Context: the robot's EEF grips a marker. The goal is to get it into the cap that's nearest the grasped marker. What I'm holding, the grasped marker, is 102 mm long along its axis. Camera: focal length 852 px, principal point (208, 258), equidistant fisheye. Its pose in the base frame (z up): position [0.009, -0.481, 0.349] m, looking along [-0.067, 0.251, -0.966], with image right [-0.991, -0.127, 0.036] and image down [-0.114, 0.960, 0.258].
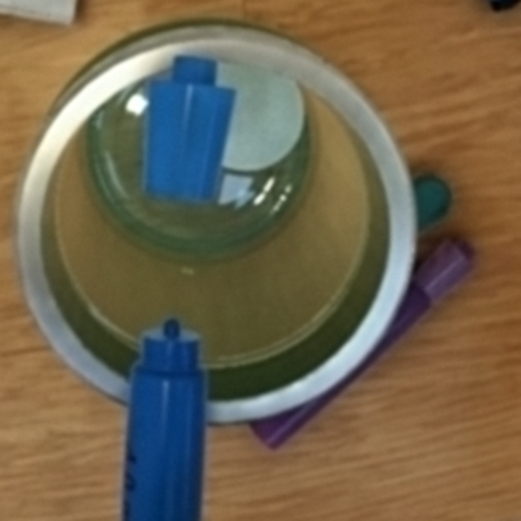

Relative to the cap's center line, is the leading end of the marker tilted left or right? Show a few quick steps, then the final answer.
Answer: Leading end at (172, 317)
30 mm back along its center line: (165, 453)
If it were straight, that would be at (157, 448)
The difference has a component of 8.4 px right
At about 4.62 px/mm, that's 8.4 / 4.62 = 1.8 mm
Its tail end leans asin(1.8 / 30) = 3° that way, so its leading end points left
=> Left
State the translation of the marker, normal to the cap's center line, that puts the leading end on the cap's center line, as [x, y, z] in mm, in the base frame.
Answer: [1.7, -0.2, 3.1]
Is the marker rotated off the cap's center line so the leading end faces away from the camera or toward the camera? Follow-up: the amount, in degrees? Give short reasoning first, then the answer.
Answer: Leading end at (172, 317)
30 mm back along its center line: (165, 453)
If it were straight, that would be at (157, 448)
The difference has a component of 3.9 px toward the camera
At about 1.88 px/mm, that's 3.9 / 1.88 = 2.1 mm
Its tail end leans asin(2.1 / 30) = 4° that way, so its leading end points away from the camera
=> Away, 4 degrees
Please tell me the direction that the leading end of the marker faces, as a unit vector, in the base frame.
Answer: [0.06, -0.99, -0.13]
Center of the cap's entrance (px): (179, 194)
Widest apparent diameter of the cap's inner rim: 65 px
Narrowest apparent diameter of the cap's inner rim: 8 px
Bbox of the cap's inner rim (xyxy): [147, 189, 211, 200]
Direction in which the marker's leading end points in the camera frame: [0.06, -0.99, -0.12]
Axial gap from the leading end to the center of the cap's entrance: 26.0 mm
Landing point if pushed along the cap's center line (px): (187, 193)
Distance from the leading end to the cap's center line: 3.5 mm
